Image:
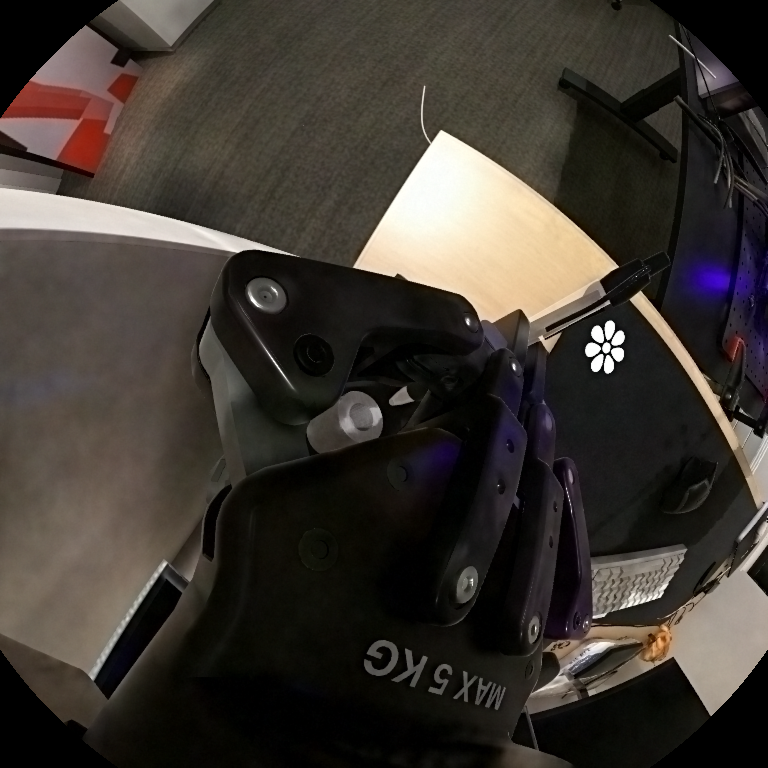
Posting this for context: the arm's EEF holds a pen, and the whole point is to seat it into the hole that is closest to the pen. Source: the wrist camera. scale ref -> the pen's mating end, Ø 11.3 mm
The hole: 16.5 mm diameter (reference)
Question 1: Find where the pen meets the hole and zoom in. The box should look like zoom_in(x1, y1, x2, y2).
zoom_in(340, 350, 440, 450)
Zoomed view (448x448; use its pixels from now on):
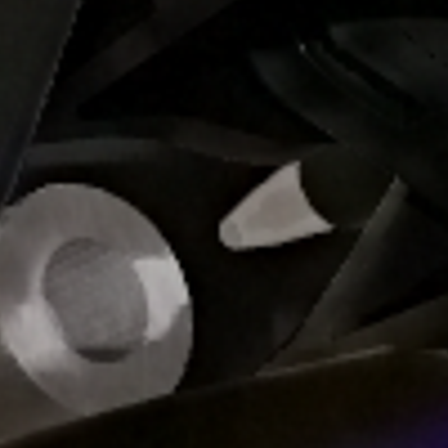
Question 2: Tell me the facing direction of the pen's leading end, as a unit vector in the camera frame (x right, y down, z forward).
[-0.64, 0.36, 0.68]
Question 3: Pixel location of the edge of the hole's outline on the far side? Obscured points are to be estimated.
(140, 278)
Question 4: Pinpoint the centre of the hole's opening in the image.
(96, 299)
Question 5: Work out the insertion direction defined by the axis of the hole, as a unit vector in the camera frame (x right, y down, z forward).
[-0.63, 0.35, 0.69]
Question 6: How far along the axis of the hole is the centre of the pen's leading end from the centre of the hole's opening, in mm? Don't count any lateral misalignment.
22.9 mm
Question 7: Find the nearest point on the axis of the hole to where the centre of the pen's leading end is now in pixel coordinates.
(211, 245)
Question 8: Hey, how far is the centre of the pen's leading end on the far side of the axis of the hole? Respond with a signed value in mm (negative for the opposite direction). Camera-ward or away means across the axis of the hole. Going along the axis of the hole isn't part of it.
3.7
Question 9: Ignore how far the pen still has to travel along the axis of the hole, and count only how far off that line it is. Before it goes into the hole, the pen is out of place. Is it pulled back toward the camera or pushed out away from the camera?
Pushed out
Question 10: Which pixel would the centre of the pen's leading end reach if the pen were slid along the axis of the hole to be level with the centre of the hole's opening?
(116, 289)
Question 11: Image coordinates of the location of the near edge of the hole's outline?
(50, 322)
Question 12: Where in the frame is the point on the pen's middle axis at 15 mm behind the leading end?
(319, 191)
